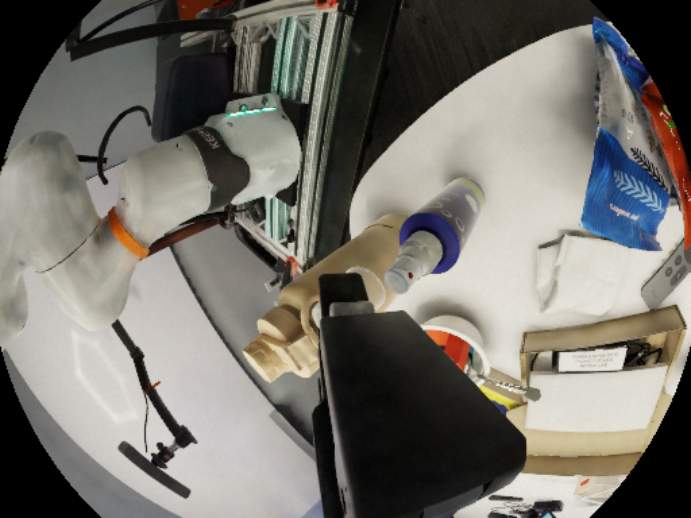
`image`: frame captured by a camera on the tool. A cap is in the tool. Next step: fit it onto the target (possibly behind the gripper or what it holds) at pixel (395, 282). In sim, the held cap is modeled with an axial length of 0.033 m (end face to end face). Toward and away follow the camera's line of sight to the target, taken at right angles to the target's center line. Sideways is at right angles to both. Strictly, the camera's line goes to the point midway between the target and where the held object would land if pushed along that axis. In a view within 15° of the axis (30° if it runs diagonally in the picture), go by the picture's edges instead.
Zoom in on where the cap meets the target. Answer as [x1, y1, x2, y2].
[320, 210, 460, 350]
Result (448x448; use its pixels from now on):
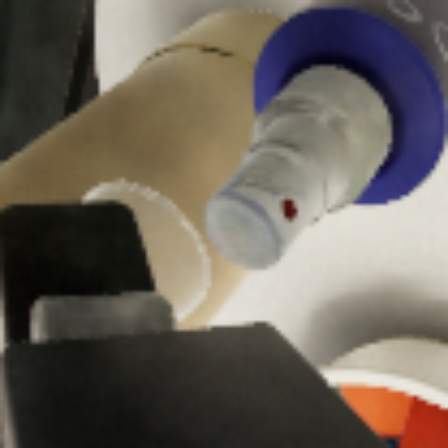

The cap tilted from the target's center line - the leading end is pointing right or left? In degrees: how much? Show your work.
Leading end at (143, 249)
10 mm back along its center line: (110, 281)
If it were straight, that would be at (110, 281)
The difference has a component of 0.7 px right
At about 5.95 px/mm, that's 0.7 / 5.95 = 0.1 mm
Its back end leans asin(0.1 / 10) = 1° that way, so its leading end points left
So: left, 1 deg

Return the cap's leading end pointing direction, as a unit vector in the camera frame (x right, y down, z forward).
[0.60, -0.47, 0.65]

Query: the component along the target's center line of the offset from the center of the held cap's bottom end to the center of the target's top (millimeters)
16.9 mm

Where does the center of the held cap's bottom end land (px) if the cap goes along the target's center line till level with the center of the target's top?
(193, 200)
